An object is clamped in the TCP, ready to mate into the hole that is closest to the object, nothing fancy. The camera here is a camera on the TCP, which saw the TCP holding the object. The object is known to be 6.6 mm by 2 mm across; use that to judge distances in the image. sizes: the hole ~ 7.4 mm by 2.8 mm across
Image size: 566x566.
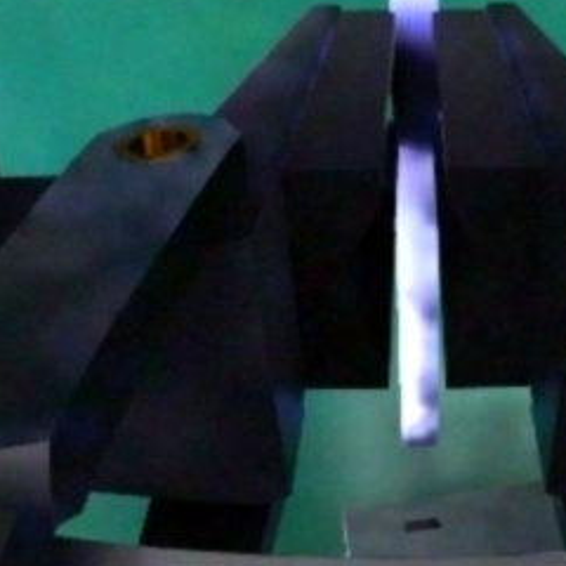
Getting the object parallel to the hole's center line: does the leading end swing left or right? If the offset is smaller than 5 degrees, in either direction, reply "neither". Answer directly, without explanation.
neither
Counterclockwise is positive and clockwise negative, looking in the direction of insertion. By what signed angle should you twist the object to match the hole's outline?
+9.7°
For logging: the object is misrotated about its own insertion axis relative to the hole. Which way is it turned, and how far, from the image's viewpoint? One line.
clockwise 9.7 degrees
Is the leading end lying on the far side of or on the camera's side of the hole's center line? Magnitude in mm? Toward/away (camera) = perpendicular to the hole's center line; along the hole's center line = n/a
2 mm to the far side
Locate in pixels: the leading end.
(420, 443)
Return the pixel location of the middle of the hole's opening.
(422, 525)
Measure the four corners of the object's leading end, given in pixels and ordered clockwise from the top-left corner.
(402, 439), (437, 439), (437, 446), (402, 447)
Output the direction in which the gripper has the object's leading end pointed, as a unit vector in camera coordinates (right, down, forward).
[0.01, 0.89, 0.46]
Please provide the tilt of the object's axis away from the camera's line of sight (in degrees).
44.8
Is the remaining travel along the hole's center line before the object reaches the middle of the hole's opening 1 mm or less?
no
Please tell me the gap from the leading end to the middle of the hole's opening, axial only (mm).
23
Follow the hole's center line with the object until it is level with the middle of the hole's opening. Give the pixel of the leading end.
(419, 518)
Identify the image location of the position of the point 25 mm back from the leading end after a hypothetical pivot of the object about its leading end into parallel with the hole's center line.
(420, 340)
